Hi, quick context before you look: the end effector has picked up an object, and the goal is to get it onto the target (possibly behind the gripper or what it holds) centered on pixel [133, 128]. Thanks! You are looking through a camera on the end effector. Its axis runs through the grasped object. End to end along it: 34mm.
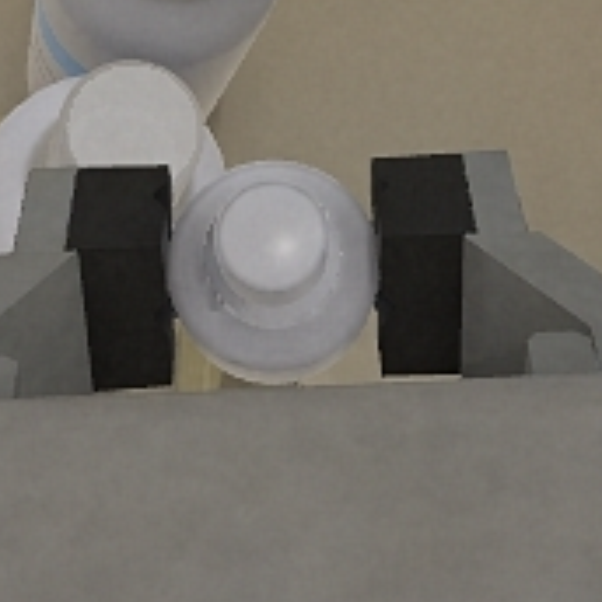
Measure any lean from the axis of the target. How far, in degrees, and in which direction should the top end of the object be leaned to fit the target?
10° to the right
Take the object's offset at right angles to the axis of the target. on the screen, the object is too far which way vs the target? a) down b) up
a
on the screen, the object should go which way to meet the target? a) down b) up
b
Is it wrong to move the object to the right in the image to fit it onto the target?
Yes
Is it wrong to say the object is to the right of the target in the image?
No
